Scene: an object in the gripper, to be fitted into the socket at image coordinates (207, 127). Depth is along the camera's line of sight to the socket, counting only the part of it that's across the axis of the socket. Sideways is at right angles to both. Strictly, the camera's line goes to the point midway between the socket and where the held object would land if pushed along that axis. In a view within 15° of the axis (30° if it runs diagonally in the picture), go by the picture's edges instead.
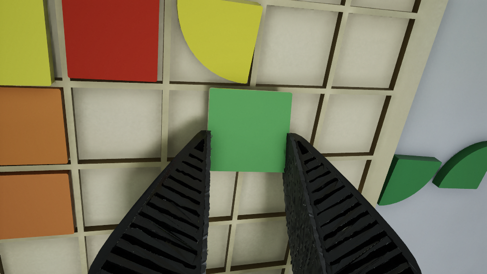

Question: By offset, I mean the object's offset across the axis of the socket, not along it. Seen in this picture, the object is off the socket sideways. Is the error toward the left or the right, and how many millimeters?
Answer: Toward the right, 12 mm

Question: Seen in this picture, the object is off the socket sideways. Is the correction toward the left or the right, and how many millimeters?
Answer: Toward the left, 12 mm

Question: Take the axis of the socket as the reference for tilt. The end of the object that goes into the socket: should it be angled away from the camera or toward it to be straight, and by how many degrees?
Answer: Toward the camera, 18°
